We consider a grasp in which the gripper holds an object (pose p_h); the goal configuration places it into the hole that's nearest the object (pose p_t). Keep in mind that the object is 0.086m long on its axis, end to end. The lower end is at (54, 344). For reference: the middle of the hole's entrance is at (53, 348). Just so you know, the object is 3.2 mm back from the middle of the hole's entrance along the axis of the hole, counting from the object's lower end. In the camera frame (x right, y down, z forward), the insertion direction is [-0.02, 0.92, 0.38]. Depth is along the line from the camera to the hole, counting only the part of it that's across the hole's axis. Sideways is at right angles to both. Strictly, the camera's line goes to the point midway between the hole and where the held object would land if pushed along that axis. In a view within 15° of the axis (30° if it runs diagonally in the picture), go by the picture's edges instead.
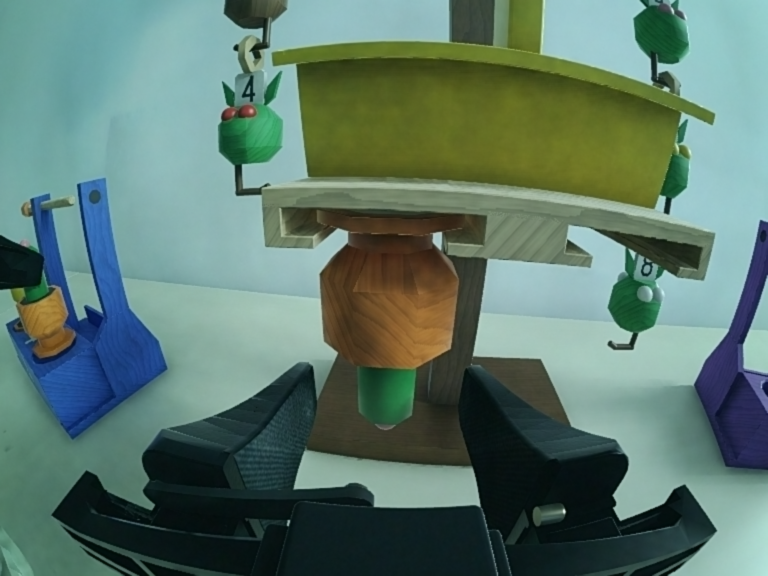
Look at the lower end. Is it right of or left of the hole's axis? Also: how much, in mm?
2.2 mm right

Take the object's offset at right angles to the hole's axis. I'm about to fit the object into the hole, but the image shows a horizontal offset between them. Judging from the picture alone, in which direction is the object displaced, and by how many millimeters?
Right, 2.2 mm.

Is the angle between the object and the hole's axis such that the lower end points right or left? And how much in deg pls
0.3° right

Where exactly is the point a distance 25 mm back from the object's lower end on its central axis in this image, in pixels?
(44, 316)

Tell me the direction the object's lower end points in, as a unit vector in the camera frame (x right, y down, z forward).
[-0.02, 0.92, 0.38]

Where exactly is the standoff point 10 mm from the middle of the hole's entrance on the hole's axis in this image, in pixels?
(49, 337)

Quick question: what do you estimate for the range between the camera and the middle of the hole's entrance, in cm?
31.6 cm

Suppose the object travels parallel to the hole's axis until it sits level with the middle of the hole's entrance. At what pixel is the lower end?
(56, 347)

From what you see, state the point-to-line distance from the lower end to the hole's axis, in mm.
2.9
